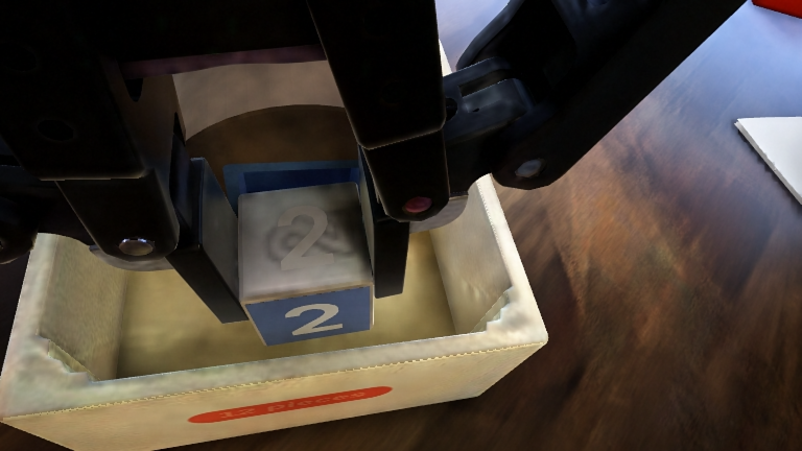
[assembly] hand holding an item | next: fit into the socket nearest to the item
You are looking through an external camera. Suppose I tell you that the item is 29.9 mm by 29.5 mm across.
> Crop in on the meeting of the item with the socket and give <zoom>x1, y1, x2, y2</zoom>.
<zoom>130, 120, 410, 400</zoom>
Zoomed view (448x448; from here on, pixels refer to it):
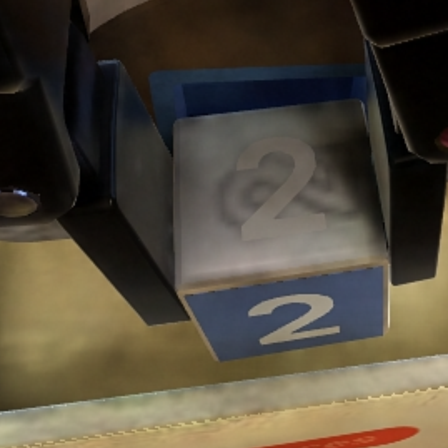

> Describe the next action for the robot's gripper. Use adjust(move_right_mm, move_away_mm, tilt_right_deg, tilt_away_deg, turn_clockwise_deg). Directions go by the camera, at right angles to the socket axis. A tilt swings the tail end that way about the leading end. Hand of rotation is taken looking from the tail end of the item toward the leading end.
adjust(0.3, -2.4, 1, 1, 7)

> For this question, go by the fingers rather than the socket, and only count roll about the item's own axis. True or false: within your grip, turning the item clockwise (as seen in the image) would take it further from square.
True
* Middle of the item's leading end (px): (279, 156)
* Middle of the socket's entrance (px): (279, 138)
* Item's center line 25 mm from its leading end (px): (292, 289)
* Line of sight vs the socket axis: 55°
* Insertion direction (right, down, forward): [-0.20, -0.84, 0.51]
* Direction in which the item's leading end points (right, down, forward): [-0.19, -0.83, 0.52]
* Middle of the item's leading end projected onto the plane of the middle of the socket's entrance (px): (278, 146)
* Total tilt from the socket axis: 1°
